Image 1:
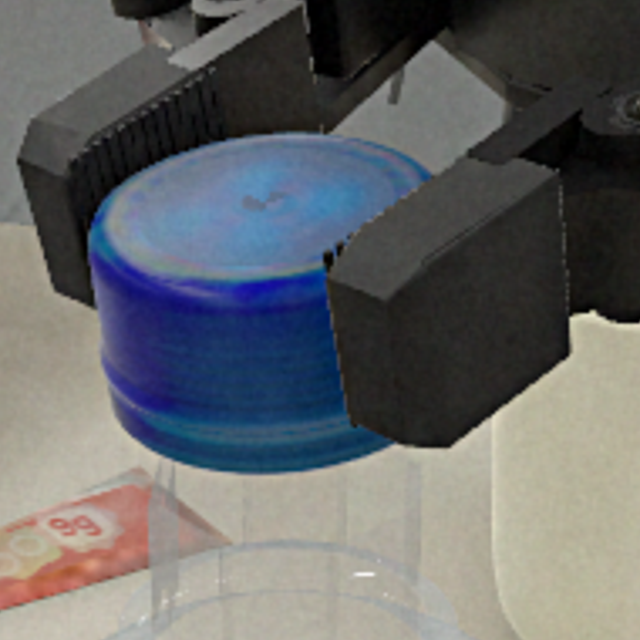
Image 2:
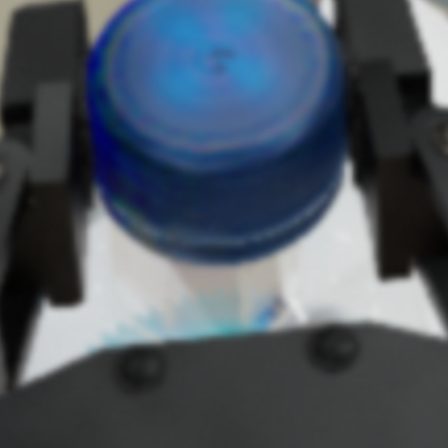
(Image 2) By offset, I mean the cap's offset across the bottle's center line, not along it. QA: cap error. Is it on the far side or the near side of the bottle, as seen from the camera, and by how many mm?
Near side, 2 mm
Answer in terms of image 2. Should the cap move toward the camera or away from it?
away
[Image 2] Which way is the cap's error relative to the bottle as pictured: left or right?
Right
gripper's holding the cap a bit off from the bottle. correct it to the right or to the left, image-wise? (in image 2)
to the left
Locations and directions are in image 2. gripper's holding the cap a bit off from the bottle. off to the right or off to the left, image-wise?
to the right
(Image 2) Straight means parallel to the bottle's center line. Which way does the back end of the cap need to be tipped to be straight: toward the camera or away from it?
The back end needs to be tipped toward the camera.
